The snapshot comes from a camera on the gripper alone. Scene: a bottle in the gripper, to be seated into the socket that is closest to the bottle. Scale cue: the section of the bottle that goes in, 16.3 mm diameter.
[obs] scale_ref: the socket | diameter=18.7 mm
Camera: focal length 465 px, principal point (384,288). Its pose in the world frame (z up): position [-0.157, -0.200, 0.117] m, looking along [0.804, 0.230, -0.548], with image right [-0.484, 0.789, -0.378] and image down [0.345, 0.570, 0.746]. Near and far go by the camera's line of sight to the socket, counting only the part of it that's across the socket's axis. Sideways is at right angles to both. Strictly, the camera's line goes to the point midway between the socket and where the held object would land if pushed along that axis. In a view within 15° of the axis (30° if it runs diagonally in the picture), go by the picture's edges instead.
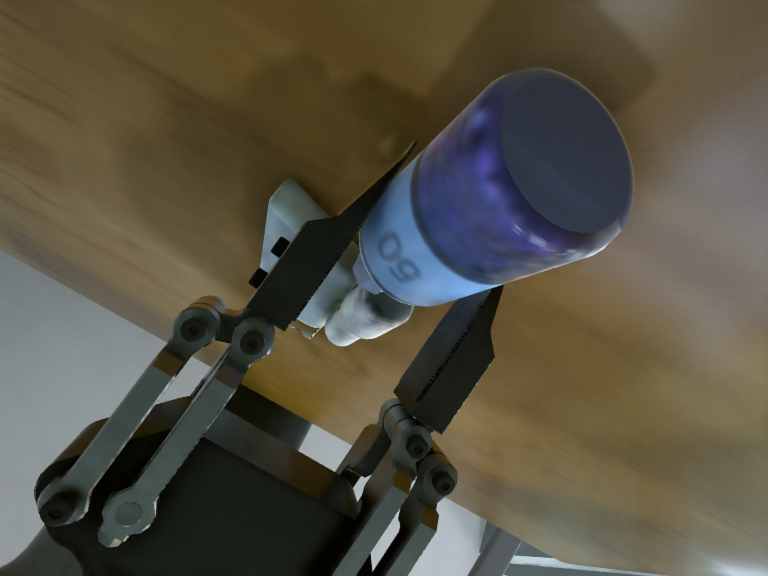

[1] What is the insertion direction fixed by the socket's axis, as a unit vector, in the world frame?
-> [1.00, 0.00, -0.01]
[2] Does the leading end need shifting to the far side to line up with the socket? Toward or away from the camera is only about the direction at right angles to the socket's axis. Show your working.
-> Leading end at (374,271), socket at (391,296)
Gap along the axis ≈ 4.9 mm
Pushed straight in, it lands at (368,276)
Its miss has a component of 6.2 px to the near side
Scale that way ≈ 2.13 px/mm
Offset = 6.2 / 2.13 = 2.9 mm
Answer: Yes
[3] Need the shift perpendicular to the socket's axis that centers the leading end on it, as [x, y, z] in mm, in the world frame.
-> [0.0, 11.6, 1.7]
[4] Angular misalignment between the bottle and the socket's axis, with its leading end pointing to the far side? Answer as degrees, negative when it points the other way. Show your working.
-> If it were straight, the bottle would be seen about 36° from end-on
It's seen about 26° from end-on
Its tail end leans 36 - 26 = 10° to the near side, so its leading end points to the far side
Answer: +10
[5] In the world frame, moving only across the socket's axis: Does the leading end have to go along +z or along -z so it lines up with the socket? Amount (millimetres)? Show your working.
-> Move toward the bottom of the picture ≈ 11.4 mm, along [0.01, 0.92, 0.38]
Move to the far side ≈ 2.9 mm, along [-0.01, 0.38, -0.92]
z: 11.4 × 0.38 + 2.9 × -0.92 = 1.7 mm
Answer: 1.7 mm +z
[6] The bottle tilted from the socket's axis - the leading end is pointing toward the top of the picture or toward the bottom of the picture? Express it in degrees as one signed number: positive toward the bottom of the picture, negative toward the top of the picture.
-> -4
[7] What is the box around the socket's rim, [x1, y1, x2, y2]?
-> [369, 273, 412, 320]
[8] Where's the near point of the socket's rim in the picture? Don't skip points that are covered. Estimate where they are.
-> (374,309)
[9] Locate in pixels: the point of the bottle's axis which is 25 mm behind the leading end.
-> (403,253)
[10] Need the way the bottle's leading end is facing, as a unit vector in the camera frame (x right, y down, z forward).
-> [-0.39, 0.19, 0.90]
